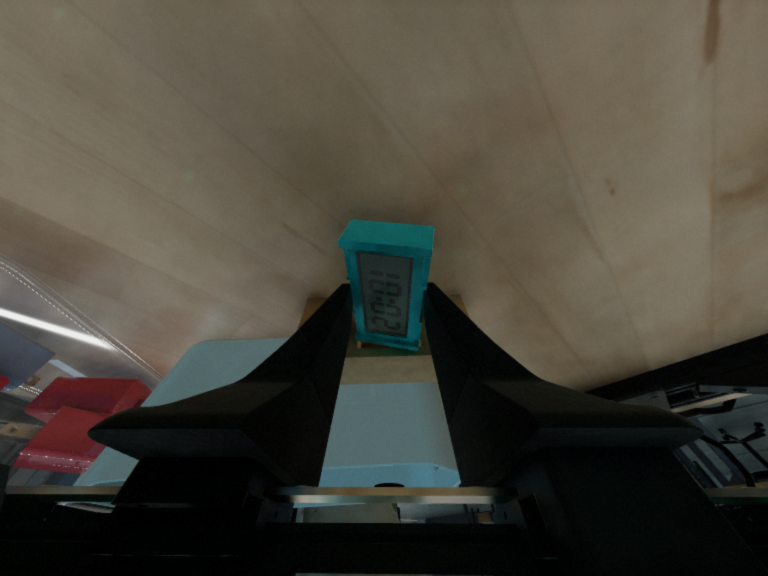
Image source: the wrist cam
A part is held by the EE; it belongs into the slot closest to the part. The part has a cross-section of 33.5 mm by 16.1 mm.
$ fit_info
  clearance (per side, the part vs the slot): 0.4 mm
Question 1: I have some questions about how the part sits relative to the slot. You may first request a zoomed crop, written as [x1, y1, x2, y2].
[330, 200, 540, 410]
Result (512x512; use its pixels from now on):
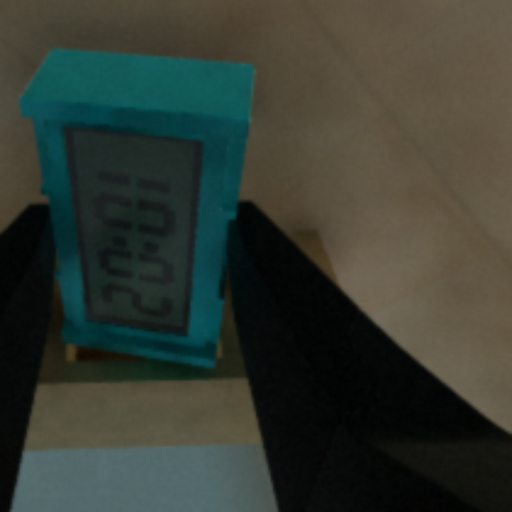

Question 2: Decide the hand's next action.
Roll the part 13° anticlockwise, as seen from its rear end. Move the part 0.9 mm away from the viewer. Then push it straight in.

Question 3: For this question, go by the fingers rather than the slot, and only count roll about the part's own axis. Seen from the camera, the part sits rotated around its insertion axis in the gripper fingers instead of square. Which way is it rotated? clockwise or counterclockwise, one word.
clockwise

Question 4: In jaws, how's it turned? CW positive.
+11°

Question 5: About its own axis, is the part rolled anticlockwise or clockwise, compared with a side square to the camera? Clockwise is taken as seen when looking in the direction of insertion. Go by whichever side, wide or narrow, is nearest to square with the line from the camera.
clockwise

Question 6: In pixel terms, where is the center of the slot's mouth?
(142, 327)

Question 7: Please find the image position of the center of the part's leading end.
(143, 325)

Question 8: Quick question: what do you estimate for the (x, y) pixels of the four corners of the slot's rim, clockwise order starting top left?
(69, 301), (212, 297), (223, 357), (65, 361)

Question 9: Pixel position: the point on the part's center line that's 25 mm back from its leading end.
(142, 249)

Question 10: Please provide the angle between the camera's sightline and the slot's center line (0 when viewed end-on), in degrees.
37

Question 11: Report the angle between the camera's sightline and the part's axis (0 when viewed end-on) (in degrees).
36

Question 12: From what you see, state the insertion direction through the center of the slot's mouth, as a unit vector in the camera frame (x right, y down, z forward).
[0.01, 0.75, 0.66]

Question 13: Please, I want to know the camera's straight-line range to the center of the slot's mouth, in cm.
13.3 cm

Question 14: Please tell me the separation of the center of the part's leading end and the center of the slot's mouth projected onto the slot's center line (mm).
1.9

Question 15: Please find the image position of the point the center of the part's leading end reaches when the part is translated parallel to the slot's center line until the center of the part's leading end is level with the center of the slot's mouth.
(143, 331)

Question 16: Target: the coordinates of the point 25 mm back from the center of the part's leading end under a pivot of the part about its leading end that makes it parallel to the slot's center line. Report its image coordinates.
(144, 246)
